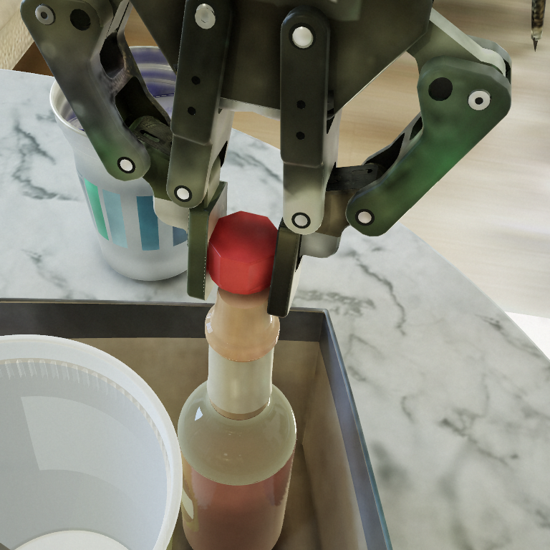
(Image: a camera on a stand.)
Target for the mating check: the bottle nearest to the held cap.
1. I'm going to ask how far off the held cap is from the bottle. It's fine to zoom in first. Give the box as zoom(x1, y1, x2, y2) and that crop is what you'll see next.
zoom(160, 220, 290, 350)
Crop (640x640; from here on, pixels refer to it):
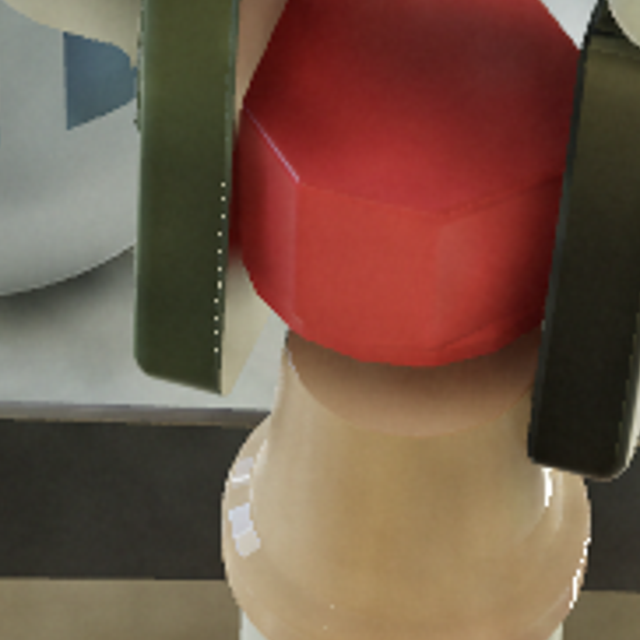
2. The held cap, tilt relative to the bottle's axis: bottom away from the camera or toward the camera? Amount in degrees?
away, 0.9°
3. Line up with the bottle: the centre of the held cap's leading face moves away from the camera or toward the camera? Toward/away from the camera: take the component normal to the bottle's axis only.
toward
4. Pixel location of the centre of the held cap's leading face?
(409, 234)
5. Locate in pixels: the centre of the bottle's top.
(415, 338)
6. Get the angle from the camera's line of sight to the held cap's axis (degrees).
42.6°
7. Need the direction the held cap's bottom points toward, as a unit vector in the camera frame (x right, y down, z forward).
[-0.07, 0.67, 0.74]
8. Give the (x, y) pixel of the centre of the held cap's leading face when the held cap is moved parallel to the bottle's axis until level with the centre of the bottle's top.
(408, 257)
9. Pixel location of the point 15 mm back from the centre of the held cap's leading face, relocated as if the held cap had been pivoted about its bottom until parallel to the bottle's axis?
(417, 78)
